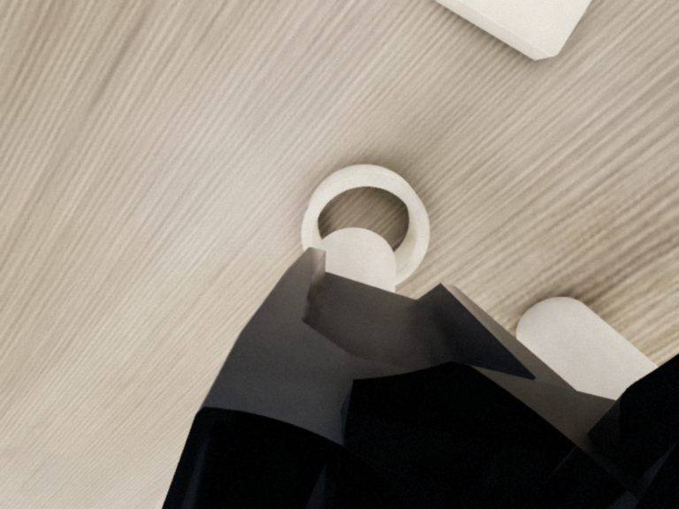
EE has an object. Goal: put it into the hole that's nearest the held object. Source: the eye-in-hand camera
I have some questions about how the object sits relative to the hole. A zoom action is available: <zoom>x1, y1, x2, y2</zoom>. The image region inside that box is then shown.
<zoom>210, 120, 440, 350</zoom>
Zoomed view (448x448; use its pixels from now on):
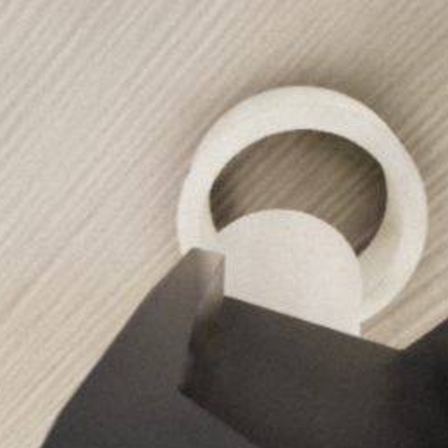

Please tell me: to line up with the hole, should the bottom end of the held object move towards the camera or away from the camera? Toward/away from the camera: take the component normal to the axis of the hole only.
towards
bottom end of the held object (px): (277, 287)
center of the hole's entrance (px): (302, 229)
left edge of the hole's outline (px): (202, 238)
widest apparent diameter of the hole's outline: 201 px
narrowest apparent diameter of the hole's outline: 187 px
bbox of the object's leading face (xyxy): [194, 208, 360, 359]
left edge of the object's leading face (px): (195, 295)
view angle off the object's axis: 25.5°
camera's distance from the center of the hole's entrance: 11.2 cm
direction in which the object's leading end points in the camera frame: [0.00, -0.39, 0.92]
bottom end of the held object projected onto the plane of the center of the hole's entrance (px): (276, 248)
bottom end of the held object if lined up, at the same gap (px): (307, 266)
